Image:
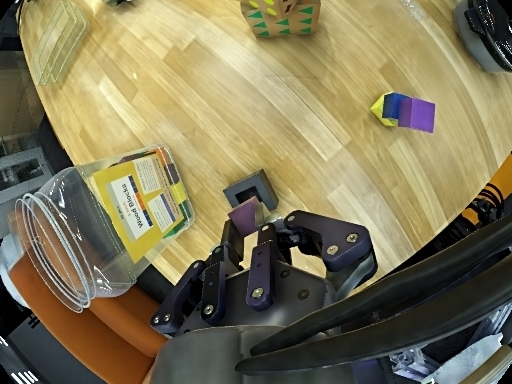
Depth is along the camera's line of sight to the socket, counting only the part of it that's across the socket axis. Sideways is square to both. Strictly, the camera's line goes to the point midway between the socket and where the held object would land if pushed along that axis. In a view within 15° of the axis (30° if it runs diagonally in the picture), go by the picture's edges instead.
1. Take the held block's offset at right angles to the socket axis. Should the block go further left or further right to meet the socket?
left

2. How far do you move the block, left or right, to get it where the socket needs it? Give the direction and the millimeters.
7.3 mm left

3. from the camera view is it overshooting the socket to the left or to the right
to the right

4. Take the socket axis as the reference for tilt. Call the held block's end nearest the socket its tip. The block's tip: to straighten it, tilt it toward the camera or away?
Toward, by 12°.

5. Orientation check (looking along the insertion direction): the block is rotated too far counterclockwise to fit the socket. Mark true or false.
True

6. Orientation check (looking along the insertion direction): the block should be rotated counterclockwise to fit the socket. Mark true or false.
False
